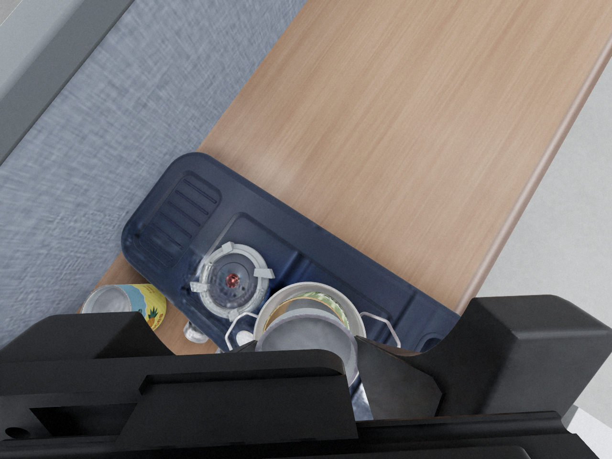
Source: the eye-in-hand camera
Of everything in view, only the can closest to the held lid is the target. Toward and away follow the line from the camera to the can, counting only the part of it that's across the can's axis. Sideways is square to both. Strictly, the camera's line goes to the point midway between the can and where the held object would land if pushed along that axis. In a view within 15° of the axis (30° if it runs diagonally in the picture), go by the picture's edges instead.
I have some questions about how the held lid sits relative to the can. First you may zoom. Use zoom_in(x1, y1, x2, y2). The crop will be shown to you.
zoom_in(250, 269, 440, 459)
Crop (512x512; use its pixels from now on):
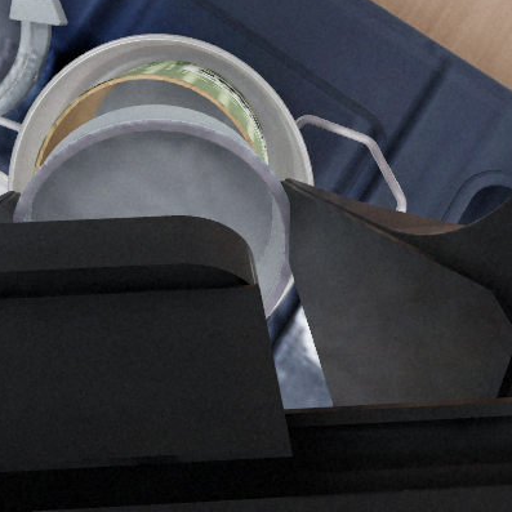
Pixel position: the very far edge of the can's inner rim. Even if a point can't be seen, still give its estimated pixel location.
[87, 306]
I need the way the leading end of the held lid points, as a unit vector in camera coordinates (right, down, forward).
[-0.03, -0.20, 0.98]
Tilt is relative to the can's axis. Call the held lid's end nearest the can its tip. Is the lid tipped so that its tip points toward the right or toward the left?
Its tip points toward the left.
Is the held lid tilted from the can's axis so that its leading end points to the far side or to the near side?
Near side
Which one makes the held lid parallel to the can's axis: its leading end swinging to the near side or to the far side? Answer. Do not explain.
Far side
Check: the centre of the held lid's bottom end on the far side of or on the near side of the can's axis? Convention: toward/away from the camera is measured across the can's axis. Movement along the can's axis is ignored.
Near side
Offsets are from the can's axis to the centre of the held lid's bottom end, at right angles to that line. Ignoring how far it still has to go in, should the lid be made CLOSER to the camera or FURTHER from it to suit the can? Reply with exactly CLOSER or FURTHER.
FURTHER
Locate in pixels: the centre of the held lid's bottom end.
[152, 215]
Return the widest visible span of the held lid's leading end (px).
247 px
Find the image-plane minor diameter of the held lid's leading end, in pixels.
215 px
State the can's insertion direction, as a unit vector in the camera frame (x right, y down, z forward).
[0.16, 0.19, 0.97]
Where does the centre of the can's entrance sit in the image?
[146, 199]
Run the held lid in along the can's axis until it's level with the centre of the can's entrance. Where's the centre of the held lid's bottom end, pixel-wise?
[160, 198]
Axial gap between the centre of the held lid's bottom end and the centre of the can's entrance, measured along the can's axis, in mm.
14 mm
